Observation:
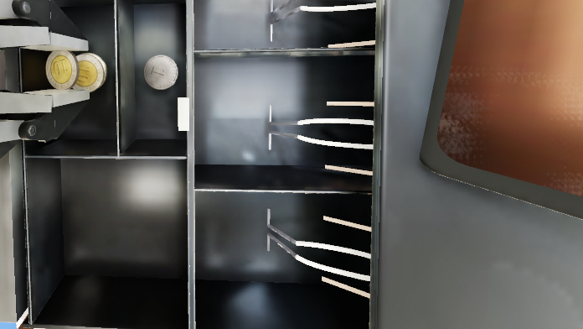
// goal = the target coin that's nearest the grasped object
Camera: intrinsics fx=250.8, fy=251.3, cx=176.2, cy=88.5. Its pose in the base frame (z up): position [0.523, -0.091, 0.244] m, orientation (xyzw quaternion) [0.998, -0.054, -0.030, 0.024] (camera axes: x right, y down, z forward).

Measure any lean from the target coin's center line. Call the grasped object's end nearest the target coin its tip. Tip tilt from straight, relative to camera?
19° toward the camera.

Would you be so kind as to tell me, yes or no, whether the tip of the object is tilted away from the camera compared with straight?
No

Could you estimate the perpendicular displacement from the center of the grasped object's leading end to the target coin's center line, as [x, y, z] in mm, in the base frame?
[8.5, -3.5, 0.0]

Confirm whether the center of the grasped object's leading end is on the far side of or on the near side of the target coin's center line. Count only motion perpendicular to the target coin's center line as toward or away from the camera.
far side

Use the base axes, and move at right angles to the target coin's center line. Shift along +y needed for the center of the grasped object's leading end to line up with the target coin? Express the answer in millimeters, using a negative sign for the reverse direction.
-3.5

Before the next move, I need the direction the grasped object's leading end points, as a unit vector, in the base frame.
[0.32, -0.02, -0.95]

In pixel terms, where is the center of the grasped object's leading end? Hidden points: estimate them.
[63, 69]

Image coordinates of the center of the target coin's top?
[84, 73]

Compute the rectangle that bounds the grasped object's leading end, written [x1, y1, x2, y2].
[48, 48, 79, 90]

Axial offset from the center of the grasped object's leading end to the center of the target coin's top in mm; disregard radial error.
11.8 mm

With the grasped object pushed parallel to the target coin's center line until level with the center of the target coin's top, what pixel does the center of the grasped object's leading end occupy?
[72, 69]
